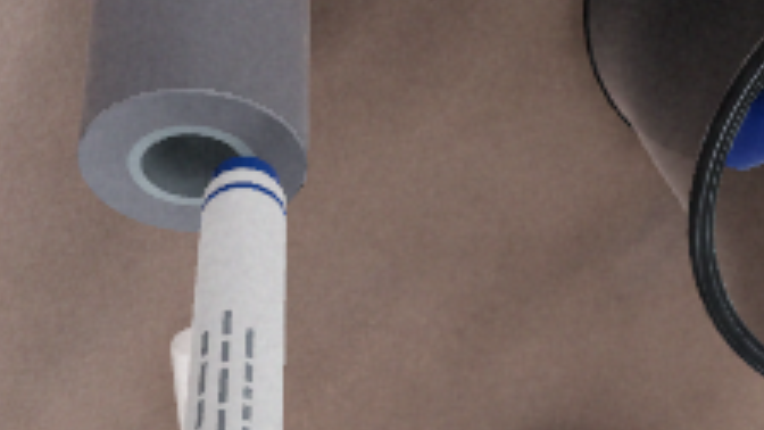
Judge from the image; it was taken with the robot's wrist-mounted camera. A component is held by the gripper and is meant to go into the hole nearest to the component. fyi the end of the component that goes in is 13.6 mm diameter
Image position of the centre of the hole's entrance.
(192, 167)

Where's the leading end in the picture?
(245, 182)

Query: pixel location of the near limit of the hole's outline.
(193, 134)

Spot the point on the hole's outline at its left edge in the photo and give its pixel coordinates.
(140, 164)

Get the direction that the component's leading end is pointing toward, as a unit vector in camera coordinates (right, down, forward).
[0.02, -0.74, 0.67]

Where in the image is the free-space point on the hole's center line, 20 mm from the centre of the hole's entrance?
(188, 263)

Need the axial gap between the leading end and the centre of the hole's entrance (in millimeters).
11 mm

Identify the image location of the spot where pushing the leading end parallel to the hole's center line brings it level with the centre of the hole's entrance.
(246, 129)

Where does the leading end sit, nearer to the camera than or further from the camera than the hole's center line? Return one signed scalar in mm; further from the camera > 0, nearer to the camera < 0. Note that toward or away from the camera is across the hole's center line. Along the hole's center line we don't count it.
-11

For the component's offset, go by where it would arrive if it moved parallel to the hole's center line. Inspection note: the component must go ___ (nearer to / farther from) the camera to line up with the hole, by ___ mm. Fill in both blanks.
Farther from, 11 mm

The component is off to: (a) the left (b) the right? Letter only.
b

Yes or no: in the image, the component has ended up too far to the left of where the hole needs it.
No

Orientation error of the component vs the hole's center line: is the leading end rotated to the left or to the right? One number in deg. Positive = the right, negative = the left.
1

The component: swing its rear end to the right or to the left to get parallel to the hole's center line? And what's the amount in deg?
right, 1°

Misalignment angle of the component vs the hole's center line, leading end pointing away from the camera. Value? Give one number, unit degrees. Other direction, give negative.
15

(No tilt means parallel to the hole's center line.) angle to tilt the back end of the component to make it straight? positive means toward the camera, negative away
-15°
